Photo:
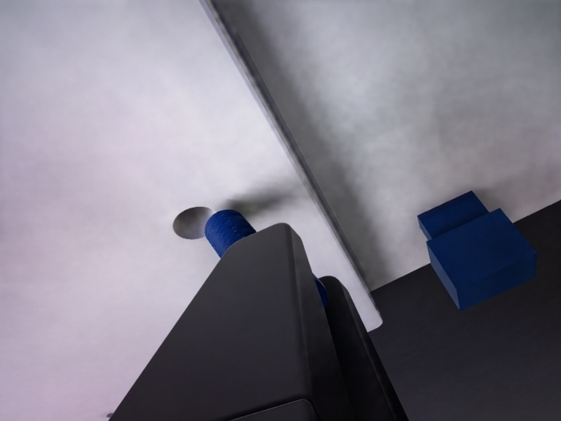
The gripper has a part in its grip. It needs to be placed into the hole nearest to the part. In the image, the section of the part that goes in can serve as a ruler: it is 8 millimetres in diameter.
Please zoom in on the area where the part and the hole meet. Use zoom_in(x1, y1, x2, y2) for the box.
zoom_in(130, 130, 310, 310)
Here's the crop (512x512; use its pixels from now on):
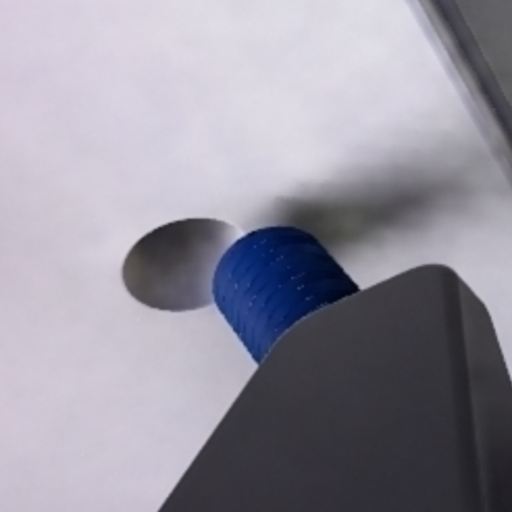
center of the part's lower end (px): (268, 274)
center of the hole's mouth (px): (189, 267)
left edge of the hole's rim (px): (125, 283)
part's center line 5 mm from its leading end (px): (295, 309)
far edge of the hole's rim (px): (201, 308)
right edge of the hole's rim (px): (252, 250)
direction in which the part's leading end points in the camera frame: [-0.45, -0.43, 0.79]
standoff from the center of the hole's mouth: 3.7 mm
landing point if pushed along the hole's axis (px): (257, 237)
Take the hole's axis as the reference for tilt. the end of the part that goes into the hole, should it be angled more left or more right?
right
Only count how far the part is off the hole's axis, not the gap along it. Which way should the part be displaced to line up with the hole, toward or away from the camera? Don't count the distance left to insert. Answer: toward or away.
away
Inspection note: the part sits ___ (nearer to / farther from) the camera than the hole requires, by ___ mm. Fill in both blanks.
Nearer to, 1.2 mm
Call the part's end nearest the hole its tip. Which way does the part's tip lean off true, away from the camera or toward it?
Away
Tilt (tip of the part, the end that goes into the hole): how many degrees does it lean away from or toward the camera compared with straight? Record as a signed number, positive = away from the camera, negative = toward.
15°
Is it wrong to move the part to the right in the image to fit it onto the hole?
Yes
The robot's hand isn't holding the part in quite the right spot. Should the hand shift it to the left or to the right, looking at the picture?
It should shift it to the left.
